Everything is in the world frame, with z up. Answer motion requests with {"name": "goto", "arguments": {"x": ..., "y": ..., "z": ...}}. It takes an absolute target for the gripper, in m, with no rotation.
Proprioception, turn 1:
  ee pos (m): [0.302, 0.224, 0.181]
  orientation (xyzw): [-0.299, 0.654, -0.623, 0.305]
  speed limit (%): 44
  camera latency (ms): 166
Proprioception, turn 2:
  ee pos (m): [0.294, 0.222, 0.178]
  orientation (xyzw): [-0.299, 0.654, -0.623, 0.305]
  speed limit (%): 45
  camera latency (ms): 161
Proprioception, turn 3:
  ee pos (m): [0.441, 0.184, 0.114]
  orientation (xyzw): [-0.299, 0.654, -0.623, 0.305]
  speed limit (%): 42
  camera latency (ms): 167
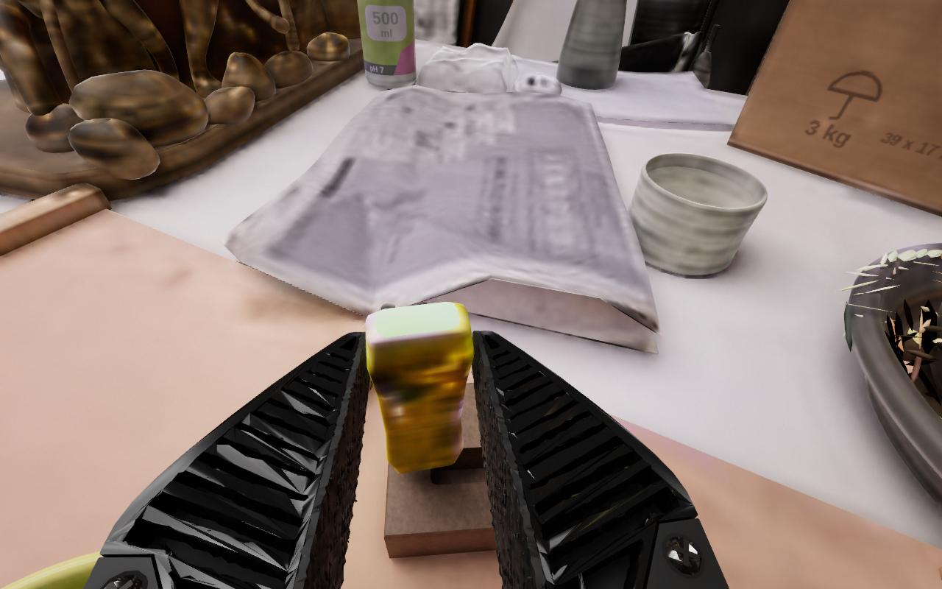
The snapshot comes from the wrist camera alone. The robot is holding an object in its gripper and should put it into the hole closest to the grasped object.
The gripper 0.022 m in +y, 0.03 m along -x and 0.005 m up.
{"name": "goto", "arguments": {"x": 0.411, "y": 0.206, "z": 0.119}}
